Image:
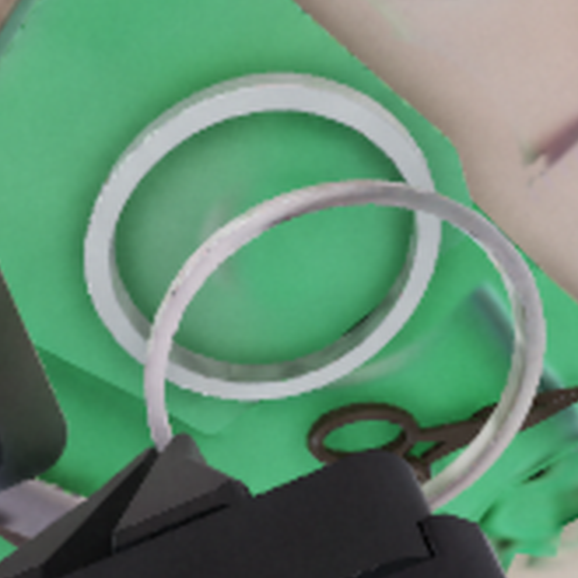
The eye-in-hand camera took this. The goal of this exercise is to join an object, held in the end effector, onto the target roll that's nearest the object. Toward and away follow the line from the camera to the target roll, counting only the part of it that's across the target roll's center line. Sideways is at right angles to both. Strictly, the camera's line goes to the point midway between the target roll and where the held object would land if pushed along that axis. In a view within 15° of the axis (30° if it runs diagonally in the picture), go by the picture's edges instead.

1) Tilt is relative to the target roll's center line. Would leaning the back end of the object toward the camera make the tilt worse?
Yes

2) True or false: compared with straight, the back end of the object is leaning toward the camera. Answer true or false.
true

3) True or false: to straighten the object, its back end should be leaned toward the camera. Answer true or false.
false

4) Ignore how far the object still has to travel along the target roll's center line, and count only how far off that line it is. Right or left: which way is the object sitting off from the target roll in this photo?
right

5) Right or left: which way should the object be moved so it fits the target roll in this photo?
left

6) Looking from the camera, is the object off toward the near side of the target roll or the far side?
Far side

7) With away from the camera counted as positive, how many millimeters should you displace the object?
-10 mm
